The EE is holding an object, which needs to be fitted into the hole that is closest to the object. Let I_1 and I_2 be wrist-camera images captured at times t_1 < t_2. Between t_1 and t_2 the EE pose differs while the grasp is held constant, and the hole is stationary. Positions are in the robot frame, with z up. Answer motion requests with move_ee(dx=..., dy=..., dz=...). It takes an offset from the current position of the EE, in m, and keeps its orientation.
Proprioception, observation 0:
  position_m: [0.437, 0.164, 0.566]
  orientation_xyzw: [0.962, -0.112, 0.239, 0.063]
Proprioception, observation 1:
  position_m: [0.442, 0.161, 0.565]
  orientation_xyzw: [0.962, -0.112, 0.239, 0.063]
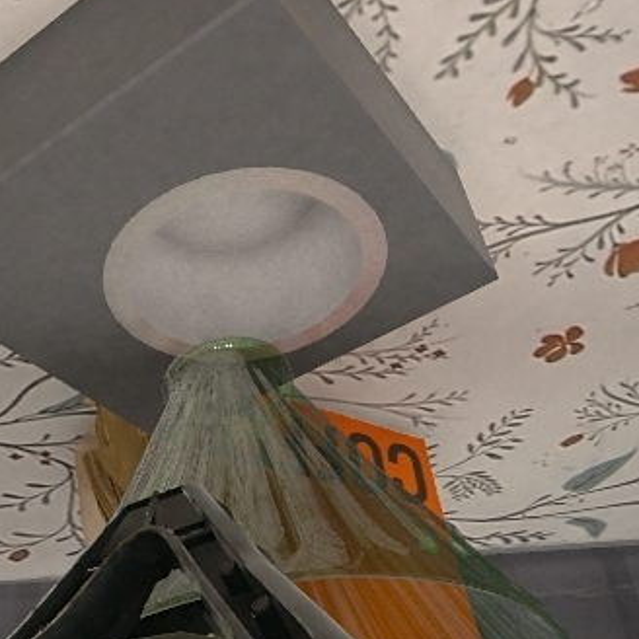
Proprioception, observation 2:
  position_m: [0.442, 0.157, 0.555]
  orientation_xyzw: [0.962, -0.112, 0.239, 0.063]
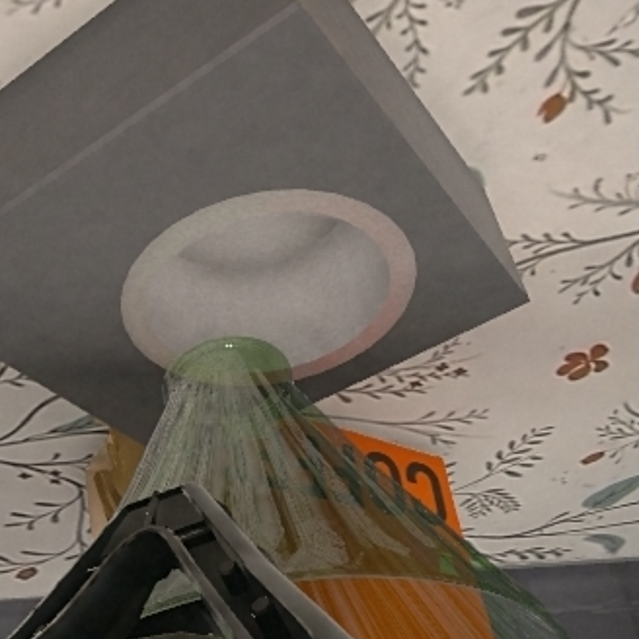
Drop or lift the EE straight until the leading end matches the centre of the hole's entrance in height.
move_ee(dx=0.000, dy=0.000, dz=-0.003)
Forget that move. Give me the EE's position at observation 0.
[0.437, 0.164, 0.566]
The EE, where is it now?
[0.442, 0.157, 0.555]
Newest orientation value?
[0.962, -0.112, 0.239, 0.063]
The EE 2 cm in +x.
move_ee(dx=0.020, dy=0.000, dz=0.000)
